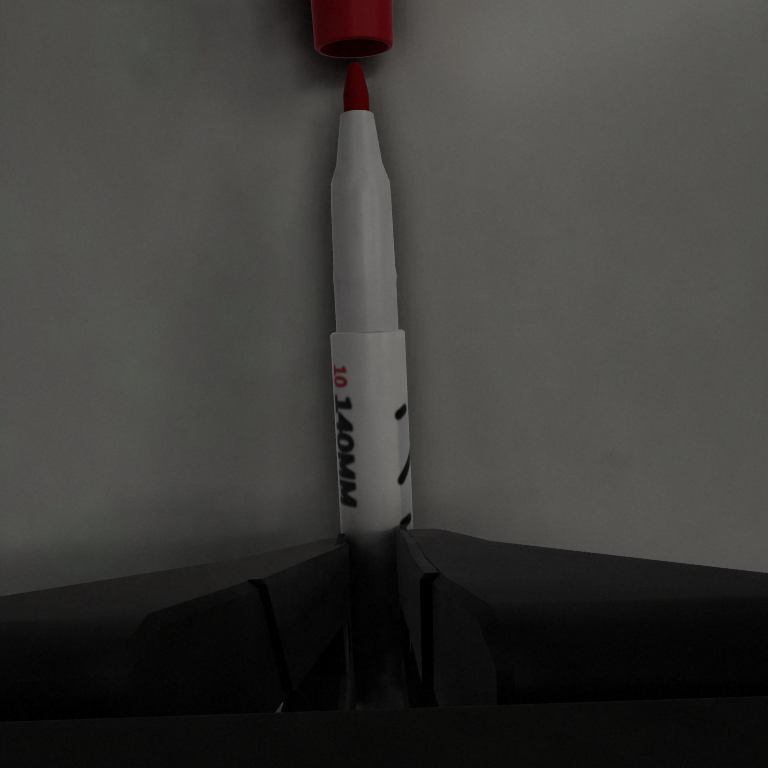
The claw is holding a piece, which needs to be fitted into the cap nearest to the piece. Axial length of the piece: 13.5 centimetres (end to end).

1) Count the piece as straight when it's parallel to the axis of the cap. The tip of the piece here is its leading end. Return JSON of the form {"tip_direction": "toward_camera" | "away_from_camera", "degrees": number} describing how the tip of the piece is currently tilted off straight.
{"tip_direction": "away_from_camera", "degrees": 7}

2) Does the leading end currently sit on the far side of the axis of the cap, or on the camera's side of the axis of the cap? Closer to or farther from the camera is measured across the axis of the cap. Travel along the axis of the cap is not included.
camera's side

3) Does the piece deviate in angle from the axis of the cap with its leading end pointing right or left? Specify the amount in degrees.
0 deg

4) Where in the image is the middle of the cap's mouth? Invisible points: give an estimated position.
[354, 48]

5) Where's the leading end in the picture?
[354, 62]

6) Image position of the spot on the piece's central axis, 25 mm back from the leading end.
[364, 255]

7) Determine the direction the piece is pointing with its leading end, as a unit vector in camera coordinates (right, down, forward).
[-0.05, -0.99, -0.10]

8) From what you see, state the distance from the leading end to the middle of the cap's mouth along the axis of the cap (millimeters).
3 mm

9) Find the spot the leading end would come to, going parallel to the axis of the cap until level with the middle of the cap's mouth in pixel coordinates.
[352, 37]

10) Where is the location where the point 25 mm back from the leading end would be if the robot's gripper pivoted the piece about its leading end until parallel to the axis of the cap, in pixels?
[365, 256]
